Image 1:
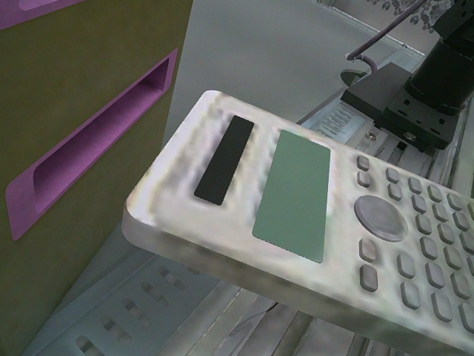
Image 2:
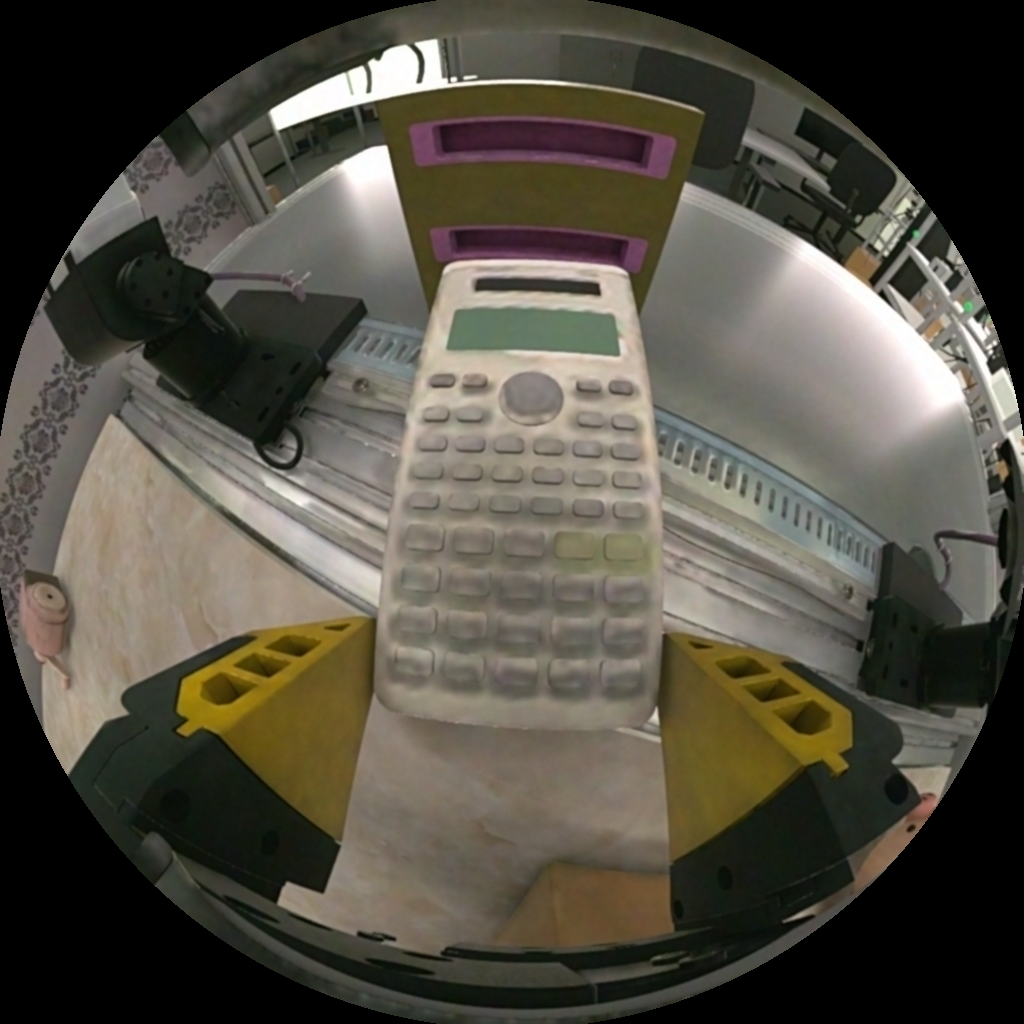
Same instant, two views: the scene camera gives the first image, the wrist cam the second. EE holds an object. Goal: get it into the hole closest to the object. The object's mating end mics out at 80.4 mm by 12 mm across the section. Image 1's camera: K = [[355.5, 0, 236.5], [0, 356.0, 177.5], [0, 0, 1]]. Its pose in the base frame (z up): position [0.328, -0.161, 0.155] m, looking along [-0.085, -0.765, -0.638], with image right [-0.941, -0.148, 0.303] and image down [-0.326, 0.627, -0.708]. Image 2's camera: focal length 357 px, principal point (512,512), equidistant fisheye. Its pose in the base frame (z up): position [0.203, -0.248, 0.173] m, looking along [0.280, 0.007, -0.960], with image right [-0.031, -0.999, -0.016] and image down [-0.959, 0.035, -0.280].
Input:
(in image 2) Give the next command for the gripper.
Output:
It's lined up and straight, so push it straight in.
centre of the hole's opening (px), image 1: (117,119)
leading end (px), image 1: (169,145)
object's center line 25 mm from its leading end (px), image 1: (234,172)
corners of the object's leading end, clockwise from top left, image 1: (205,87), (199,110), (116,231), (120,204)
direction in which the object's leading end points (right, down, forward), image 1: [-0.92, -0.38, -0.01]
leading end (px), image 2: (536,269)
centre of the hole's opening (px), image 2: (538,244)
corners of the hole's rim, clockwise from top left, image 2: (447,230), (630,240), (622,267), (452,258)
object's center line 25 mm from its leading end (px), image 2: (535,302)
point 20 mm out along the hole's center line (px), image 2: (537,265)
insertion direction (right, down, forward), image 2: [0.08, -0.96, 0.28]
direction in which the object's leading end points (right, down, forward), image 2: [0.06, -0.96, 0.28]
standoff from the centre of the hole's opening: 20.5 mm
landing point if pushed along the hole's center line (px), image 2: (537,247)
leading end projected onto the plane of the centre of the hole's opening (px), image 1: (116,123)

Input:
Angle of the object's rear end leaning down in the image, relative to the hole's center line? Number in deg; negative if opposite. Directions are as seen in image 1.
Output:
-1

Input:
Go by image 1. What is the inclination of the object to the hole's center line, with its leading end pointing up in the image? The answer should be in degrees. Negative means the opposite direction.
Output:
-1

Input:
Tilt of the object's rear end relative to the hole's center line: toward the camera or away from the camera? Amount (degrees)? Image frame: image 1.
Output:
away, 1 degree
